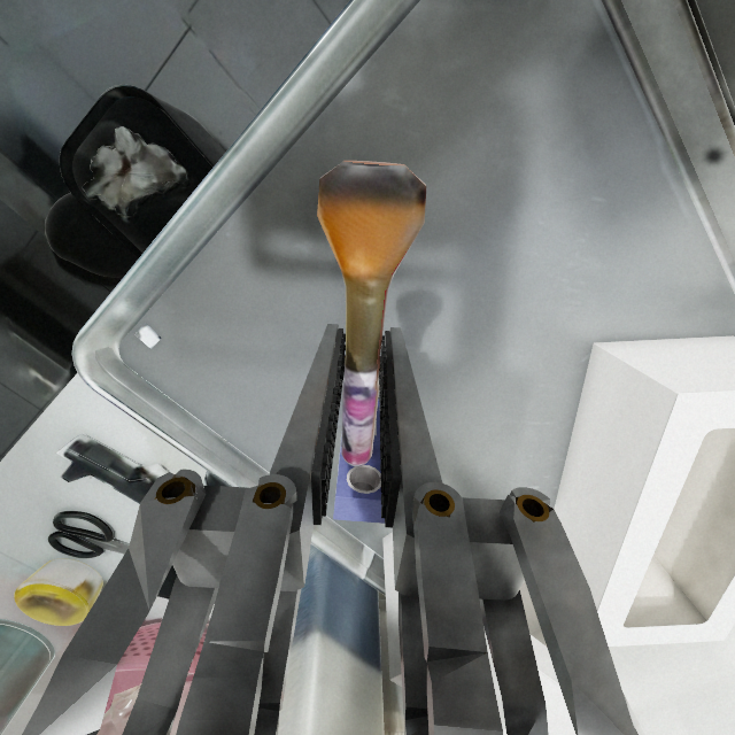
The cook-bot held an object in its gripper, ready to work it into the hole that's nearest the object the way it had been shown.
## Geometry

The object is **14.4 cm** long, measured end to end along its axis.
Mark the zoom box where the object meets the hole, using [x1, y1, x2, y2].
[290, 350, 470, 530]
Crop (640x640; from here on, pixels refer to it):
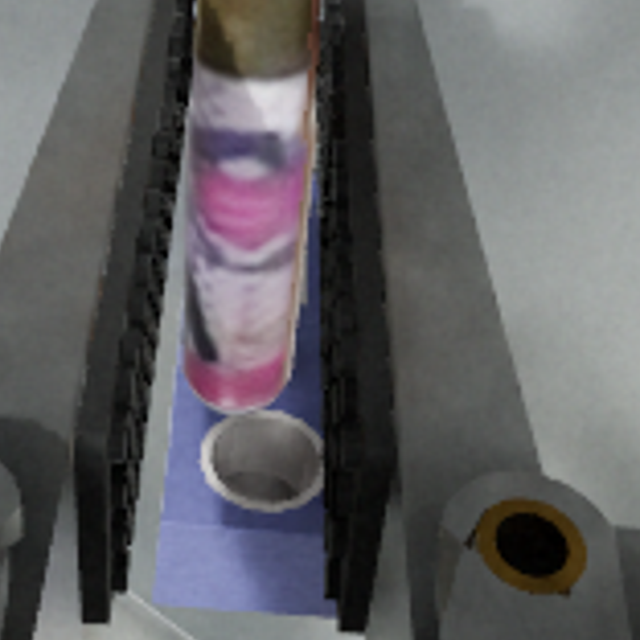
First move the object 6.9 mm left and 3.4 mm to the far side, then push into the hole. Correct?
No. That move goes the wrong way. Swing the object's rear end 3° right, pivoting on its leading end. Shift the object 6.9 mm right and 3.4 mm to the far side. Then push it straight in.
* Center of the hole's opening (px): (265, 458)
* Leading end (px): (235, 383)
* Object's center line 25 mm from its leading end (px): (241, 284)
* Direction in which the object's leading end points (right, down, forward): [-0.06, 0.73, 0.68]
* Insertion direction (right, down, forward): [-0.11, 0.73, 0.67]
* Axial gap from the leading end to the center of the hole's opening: 25.7 mm
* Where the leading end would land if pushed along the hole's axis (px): (221, 469)
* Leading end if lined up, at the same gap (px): (283, 373)
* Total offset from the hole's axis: 7.7 mm
